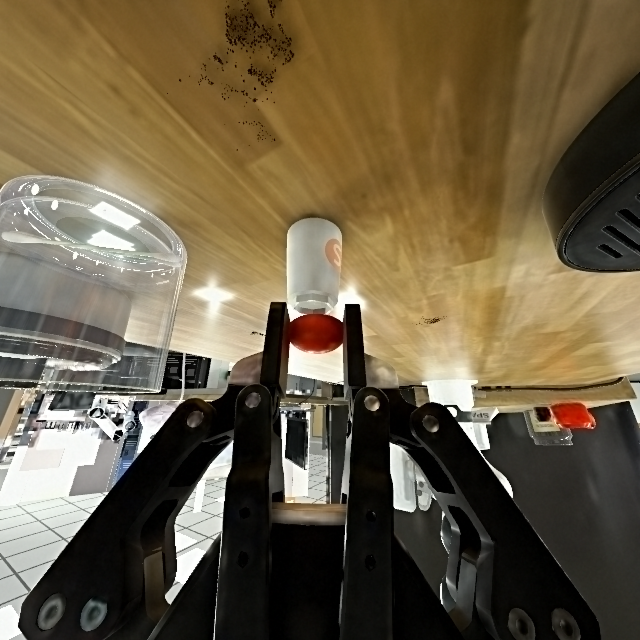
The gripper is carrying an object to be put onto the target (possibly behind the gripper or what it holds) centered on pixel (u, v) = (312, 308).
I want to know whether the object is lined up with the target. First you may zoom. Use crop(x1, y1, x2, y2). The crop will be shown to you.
crop(270, 260, 370, 360)
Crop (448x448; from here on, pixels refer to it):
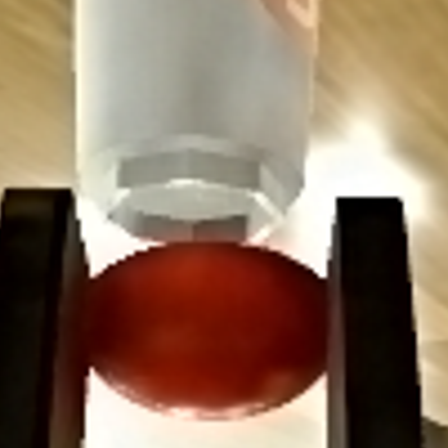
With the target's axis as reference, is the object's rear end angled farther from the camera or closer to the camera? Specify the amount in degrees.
Closer, 14°
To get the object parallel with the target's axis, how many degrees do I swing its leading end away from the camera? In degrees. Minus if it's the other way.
-14
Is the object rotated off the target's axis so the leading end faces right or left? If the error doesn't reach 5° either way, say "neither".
neither
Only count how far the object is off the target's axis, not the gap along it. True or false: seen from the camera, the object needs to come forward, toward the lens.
False
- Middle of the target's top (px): (190, 218)
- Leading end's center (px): (209, 312)
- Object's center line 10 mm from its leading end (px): (207, 391)
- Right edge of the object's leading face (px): (338, 316)
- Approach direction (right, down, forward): [0.02, -0.94, 0.34]
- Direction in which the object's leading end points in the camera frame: [0.01, -0.83, 0.56]
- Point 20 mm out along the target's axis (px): (186, 374)
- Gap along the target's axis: 15.1 mm
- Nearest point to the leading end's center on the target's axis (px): (187, 334)
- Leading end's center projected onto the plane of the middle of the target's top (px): (212, 190)
